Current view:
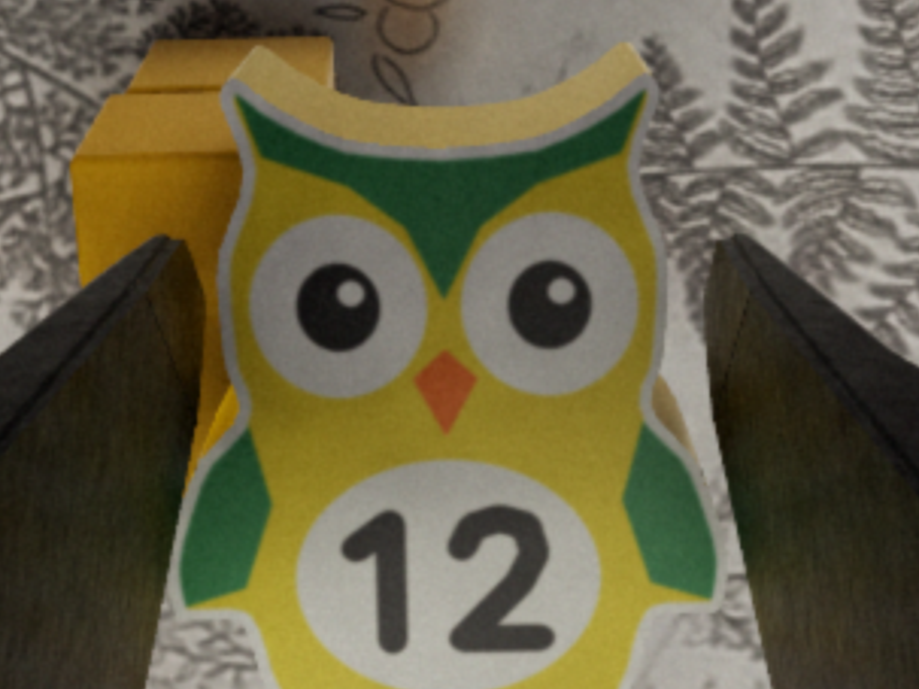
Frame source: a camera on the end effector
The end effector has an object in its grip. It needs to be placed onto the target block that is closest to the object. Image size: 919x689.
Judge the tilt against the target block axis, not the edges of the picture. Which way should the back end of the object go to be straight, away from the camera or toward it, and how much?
Away from the camera, 5 degrees.
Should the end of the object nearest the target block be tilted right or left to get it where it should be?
left
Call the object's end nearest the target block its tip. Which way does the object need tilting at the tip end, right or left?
Left
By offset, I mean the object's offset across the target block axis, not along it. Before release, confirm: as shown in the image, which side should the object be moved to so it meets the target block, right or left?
Left
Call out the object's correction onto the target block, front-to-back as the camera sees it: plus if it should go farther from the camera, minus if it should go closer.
+5.7 mm
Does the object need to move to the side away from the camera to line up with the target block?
Yes
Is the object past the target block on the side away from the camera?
No
